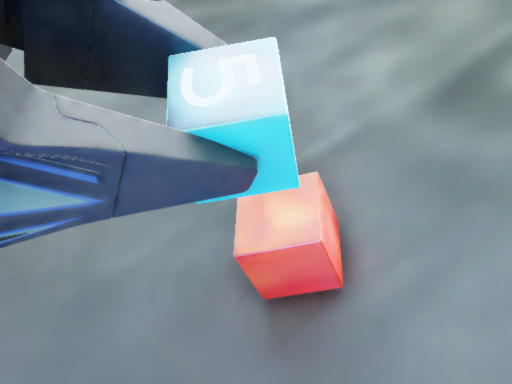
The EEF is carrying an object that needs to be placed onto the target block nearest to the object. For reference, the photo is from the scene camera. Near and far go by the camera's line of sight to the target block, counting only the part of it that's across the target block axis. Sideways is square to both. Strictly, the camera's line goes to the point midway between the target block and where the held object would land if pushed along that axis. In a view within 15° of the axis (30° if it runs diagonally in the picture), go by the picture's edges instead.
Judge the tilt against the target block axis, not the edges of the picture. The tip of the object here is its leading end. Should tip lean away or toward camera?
toward

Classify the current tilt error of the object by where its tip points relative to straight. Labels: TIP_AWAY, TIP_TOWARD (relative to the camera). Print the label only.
TIP_AWAY

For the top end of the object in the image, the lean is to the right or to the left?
right

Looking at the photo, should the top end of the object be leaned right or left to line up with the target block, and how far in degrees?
Left, 9°

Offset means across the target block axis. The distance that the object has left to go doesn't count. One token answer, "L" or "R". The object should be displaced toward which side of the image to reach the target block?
R

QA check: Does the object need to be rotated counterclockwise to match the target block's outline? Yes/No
No

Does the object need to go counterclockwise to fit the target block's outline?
No

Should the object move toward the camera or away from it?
away

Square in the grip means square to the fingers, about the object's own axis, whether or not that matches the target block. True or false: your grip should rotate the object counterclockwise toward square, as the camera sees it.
False
